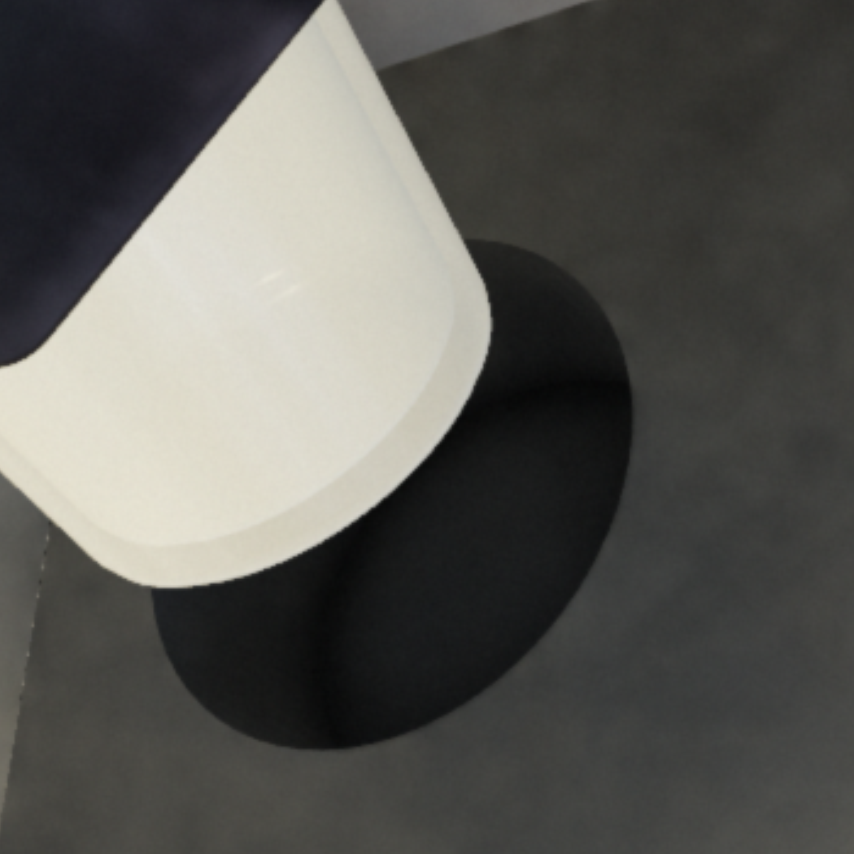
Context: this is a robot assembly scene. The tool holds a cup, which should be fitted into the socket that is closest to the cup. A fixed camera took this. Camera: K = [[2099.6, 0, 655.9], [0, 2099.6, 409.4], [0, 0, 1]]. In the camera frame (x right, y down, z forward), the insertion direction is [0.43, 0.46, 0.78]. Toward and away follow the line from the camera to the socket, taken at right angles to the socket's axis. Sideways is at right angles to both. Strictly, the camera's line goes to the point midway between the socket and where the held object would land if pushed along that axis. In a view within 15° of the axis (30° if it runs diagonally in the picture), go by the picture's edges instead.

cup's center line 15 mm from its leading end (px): (183, 273)
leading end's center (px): (300, 428)
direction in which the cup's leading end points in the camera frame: [0.44, 0.71, 0.55]
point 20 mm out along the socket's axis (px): (217, 349)
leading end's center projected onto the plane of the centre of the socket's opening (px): (343, 462)
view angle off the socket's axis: 43°
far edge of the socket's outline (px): (232, 362)
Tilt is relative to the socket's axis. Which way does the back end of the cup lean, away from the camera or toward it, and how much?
Away from the camera, 15 degrees.
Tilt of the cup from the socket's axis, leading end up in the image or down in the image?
down
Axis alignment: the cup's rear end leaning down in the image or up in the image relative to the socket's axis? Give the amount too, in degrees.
up, 13°
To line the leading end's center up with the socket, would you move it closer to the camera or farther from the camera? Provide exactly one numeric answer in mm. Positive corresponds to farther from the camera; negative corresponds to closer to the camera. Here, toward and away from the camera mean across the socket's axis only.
-4.1
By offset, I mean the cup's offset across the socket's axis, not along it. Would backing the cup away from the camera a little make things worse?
Yes
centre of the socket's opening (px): (380, 480)
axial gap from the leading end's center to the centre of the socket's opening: 5.8 mm
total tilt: 19°
